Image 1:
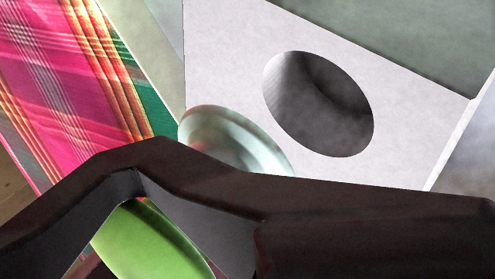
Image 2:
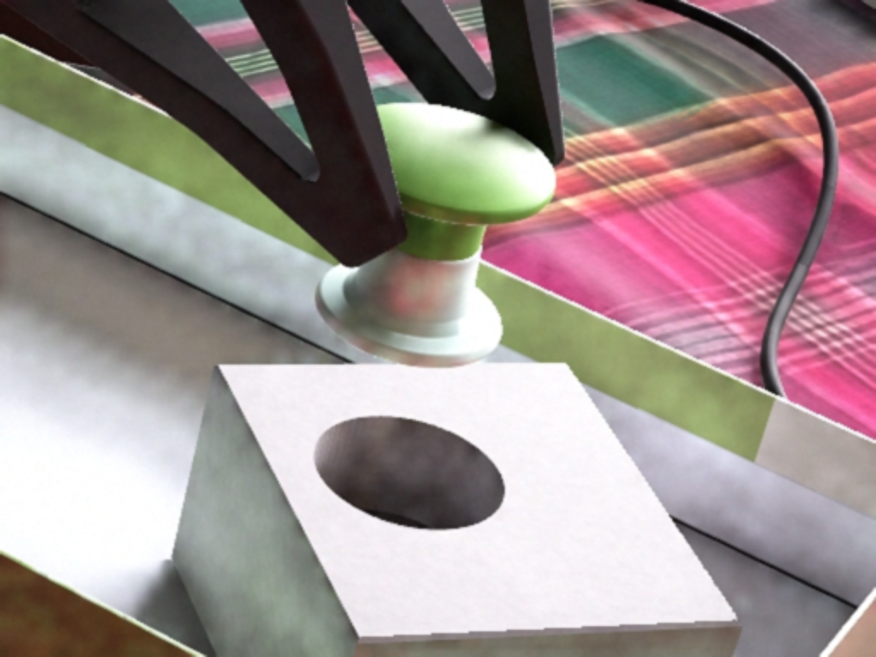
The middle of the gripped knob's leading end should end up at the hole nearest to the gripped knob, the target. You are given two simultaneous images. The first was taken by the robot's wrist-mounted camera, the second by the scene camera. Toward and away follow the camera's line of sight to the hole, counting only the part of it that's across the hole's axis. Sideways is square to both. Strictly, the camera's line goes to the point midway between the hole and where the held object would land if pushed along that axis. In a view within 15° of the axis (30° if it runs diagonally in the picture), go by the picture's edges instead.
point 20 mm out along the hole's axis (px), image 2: (435, 373)
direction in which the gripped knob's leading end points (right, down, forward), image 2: [-0.21, 0.84, 0.50]
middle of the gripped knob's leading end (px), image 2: (407, 318)
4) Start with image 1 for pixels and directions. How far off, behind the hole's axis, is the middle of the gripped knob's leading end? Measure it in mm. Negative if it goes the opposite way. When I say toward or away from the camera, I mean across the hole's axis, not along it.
-7.4
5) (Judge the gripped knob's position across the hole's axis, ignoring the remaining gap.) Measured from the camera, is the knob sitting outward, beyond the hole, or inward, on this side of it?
Inward
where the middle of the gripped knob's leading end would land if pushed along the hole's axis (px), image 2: (366, 477)
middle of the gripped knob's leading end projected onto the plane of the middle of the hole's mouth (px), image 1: (315, 80)
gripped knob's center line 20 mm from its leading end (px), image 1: (179, 226)
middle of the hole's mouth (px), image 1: (314, 107)
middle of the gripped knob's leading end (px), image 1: (238, 161)
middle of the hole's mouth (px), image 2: (409, 471)
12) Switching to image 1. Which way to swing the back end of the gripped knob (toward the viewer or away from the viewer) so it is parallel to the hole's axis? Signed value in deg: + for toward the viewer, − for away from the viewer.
0
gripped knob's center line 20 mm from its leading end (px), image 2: (433, 212)
